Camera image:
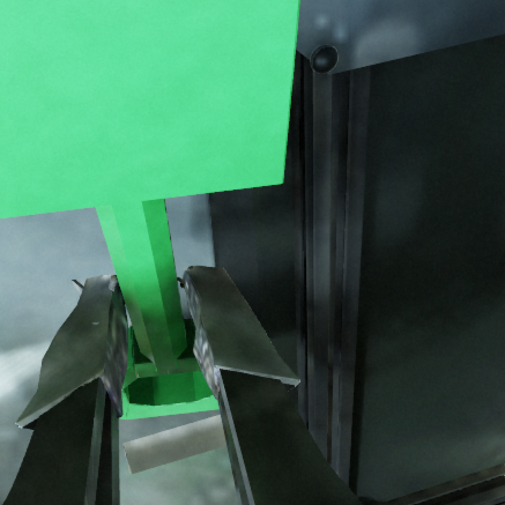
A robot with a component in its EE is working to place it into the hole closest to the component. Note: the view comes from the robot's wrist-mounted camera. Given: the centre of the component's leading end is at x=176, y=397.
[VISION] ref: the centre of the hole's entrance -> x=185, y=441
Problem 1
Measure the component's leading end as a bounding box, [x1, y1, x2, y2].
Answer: [119, 373, 234, 420]

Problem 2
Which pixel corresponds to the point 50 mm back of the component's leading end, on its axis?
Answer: x=160, y=329

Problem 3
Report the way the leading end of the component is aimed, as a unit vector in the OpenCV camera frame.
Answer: [0.09, 0.53, 0.84]

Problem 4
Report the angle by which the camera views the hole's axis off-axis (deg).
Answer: 35°

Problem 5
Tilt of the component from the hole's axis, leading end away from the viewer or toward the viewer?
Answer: Away

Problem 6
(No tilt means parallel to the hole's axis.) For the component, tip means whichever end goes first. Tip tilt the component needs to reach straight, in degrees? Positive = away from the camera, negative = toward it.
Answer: -19°

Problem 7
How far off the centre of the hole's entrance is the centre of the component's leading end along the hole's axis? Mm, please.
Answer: 26.1 mm

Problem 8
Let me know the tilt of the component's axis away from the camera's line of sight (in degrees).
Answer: 20°

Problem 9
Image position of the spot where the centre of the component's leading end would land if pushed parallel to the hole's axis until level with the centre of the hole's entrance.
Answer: x=185, y=445

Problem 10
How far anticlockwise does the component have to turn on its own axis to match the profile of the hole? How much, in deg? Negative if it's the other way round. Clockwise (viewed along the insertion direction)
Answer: 11

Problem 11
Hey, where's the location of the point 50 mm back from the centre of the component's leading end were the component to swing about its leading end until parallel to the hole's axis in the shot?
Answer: x=152, y=278

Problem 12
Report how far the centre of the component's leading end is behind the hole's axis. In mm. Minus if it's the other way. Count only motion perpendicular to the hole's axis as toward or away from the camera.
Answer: -1.8

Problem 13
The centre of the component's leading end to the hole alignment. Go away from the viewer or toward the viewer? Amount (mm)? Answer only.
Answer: Away, 1.8 mm
